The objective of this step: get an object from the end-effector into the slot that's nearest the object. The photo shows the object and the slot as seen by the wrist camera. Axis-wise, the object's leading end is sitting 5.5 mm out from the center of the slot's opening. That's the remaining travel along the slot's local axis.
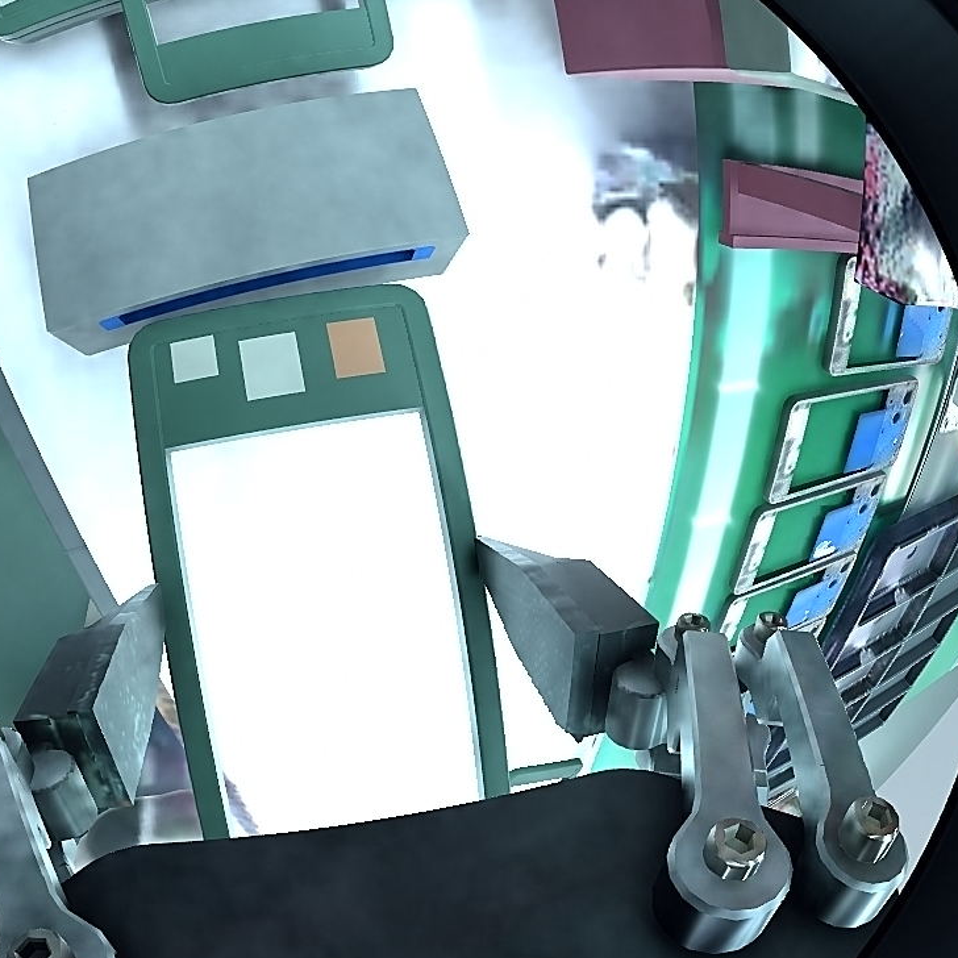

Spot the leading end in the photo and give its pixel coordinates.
(273, 303)
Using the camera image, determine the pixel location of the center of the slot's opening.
(267, 281)
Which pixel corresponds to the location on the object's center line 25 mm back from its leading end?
(288, 391)
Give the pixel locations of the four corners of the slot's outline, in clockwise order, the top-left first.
(116, 316), (416, 248), (411, 260), (125, 324)
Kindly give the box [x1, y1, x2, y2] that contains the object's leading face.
[138, 279, 406, 334]
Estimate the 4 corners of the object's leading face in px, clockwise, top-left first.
(138, 323), (406, 279), (402, 292), (145, 334)
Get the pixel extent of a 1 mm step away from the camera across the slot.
1.3
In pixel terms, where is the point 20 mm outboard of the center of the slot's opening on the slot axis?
(284, 353)
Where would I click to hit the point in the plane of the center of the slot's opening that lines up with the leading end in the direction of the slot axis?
(268, 284)
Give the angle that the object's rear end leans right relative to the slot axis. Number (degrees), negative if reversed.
-3.3
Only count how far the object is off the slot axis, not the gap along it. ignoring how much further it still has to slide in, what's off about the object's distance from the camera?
it's too far
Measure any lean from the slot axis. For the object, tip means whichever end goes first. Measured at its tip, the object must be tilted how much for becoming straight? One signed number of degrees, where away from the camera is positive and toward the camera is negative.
-9.1°
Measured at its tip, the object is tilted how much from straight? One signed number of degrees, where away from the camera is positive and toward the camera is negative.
+9.1°
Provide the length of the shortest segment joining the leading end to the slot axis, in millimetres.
2.0
